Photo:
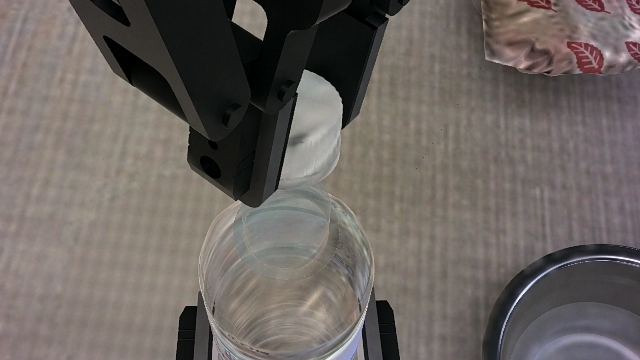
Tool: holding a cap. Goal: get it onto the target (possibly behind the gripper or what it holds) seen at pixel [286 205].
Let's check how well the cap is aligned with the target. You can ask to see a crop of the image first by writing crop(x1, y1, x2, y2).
crop(150, 30, 390, 270)
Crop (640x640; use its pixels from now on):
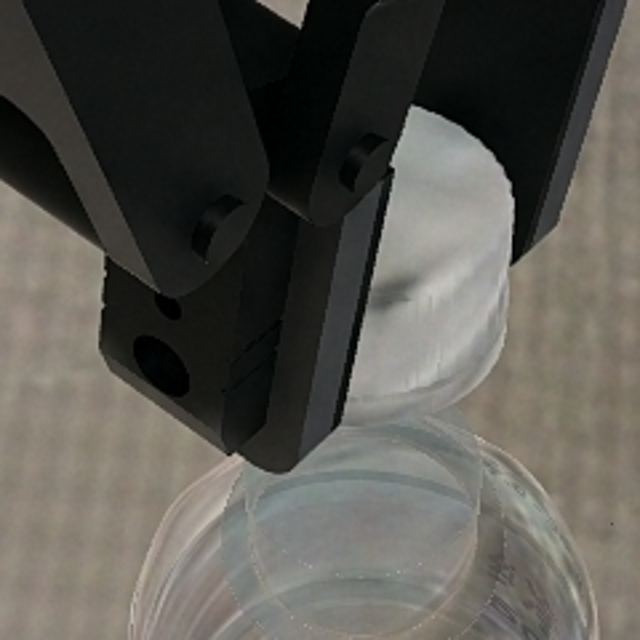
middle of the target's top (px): [362, 469]
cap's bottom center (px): [351, 315]
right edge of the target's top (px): [483, 468]
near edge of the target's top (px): [363, 580]
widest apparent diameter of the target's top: 241 px
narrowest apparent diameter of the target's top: 214 px
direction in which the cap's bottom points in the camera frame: [-0.05, 0.69, 0.72]
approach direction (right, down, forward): [-0.04, 0.48, 0.88]
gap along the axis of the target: 17.2 mm
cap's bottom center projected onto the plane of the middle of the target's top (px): [352, 398]
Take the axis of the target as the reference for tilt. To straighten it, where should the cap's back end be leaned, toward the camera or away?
It should be leaned toward the camera.
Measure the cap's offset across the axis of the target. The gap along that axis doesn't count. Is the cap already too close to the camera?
No
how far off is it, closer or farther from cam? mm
farther, 8.4 mm
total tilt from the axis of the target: 15.3°
